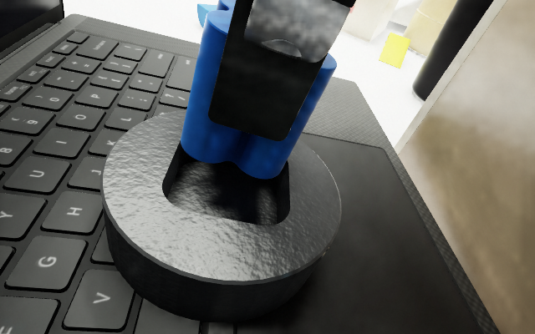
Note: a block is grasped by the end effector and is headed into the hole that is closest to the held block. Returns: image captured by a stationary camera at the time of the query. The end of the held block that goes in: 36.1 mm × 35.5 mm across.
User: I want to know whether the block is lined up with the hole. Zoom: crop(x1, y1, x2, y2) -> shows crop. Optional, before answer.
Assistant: crop(90, 50, 310, 270)
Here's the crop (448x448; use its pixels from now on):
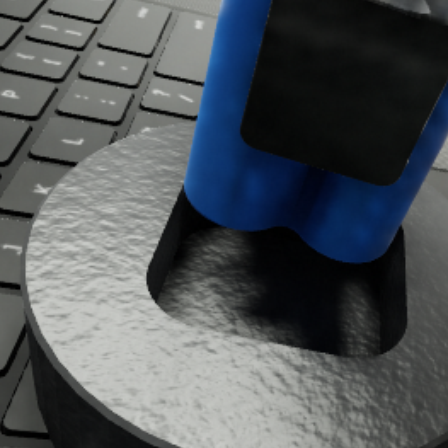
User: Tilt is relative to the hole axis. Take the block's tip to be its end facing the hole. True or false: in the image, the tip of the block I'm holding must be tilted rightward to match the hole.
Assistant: True
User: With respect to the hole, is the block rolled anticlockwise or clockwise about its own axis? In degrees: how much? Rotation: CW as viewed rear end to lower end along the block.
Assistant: clockwise, 1°
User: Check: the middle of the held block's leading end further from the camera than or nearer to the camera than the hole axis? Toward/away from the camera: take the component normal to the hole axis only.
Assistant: further
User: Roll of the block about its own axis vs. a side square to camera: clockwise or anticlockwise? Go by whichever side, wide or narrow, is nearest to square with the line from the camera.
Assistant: anticlockwise
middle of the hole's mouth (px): (289, 249)
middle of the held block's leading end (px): (297, 179)
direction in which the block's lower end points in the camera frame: [-0.33, 0.70, 0.63]
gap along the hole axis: 3.9 mm
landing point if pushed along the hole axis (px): (293, 196)
